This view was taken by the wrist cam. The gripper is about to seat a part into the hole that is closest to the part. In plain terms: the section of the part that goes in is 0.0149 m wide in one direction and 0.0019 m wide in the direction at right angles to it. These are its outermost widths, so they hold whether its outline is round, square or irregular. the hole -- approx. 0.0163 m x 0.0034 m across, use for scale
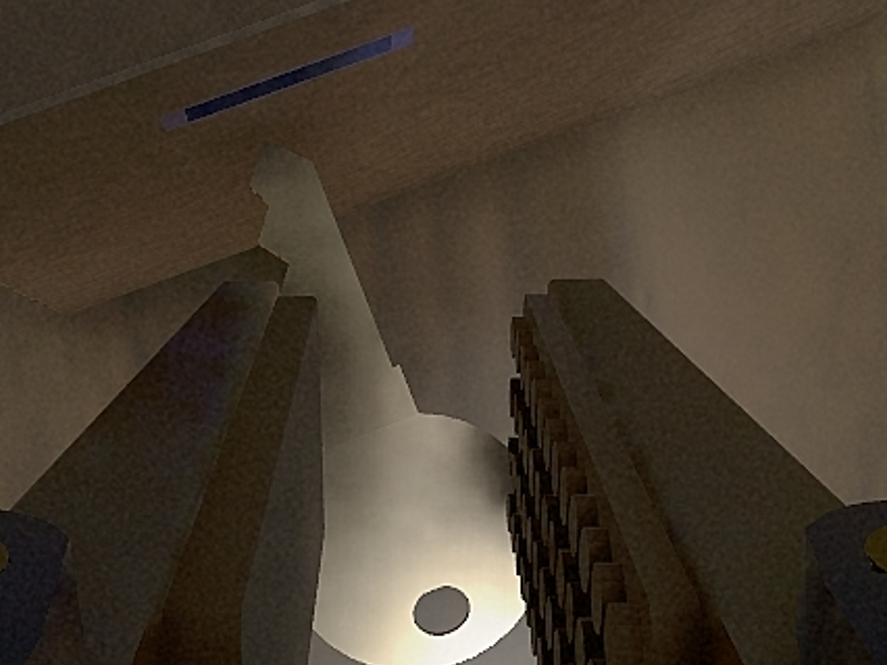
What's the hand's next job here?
Move the part 3.2 mm right and 9.6 mm closer to the camera. Then slide it straight in.

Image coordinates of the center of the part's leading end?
(267, 142)

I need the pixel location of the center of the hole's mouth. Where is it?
(288, 79)

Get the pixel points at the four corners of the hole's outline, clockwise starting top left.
(182, 110), (391, 35), (390, 50), (188, 122)

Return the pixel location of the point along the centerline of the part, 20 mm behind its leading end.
(351, 371)

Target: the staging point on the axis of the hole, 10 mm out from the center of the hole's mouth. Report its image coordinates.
(334, 205)

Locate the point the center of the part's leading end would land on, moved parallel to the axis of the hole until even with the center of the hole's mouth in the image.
(262, 127)
